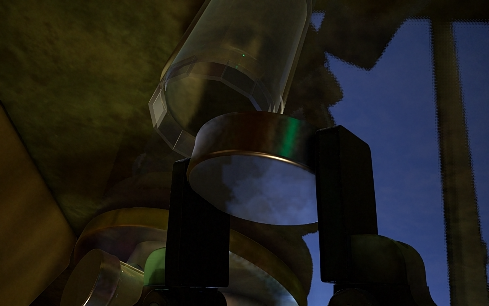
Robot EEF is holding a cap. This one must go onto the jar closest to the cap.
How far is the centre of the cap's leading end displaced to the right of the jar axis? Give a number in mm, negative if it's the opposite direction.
20
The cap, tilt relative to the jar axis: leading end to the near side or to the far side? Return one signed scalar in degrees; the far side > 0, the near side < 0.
-13
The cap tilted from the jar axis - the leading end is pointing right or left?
left
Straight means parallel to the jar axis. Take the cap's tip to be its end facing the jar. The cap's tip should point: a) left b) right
b
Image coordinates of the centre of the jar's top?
(208, 125)
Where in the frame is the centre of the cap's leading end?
(269, 156)
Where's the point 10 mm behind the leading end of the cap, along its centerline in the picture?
(263, 186)
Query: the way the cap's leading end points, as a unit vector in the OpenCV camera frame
[0.20, -0.84, 0.49]
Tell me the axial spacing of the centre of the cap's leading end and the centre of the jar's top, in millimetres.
6
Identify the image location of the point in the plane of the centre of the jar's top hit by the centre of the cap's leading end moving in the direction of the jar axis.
(273, 143)
